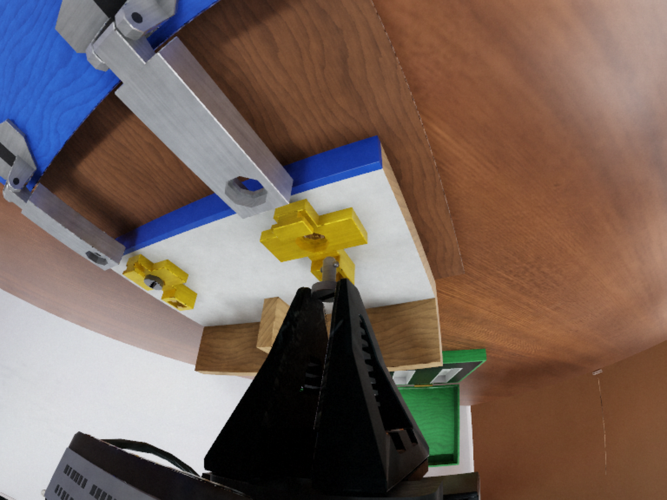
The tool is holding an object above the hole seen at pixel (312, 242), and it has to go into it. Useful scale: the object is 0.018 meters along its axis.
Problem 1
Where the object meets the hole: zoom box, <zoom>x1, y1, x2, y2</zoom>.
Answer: <zoom>260, 200, 390, 330</zoom>
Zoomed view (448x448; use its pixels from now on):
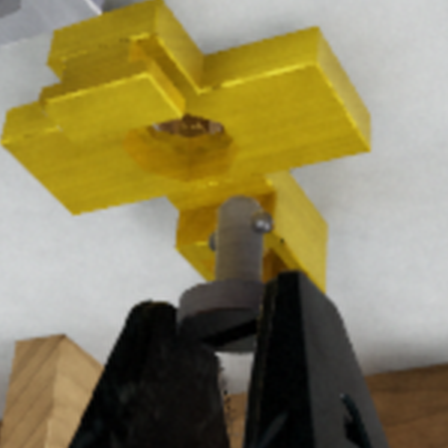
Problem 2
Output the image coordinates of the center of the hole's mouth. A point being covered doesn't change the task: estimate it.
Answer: [180, 148]
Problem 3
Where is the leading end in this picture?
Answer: [241, 201]
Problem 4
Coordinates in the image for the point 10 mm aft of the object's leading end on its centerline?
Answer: [238, 271]
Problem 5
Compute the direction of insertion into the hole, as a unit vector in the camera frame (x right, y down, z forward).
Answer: [0.06, -0.82, 0.57]
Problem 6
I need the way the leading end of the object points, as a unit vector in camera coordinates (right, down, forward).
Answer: [0.03, -0.86, 0.51]
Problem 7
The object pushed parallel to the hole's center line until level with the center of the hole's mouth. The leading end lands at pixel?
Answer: [246, 140]
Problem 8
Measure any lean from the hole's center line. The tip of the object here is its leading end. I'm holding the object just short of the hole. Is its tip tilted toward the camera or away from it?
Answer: Toward the camera.
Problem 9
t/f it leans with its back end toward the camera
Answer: false
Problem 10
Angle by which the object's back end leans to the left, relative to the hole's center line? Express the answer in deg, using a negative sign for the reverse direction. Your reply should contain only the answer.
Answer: -2
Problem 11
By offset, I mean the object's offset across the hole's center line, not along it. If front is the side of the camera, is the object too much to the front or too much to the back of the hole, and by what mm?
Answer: Too much to the front, 3 mm.
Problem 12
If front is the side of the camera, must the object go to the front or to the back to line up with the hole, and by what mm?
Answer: To the back, 3 mm.
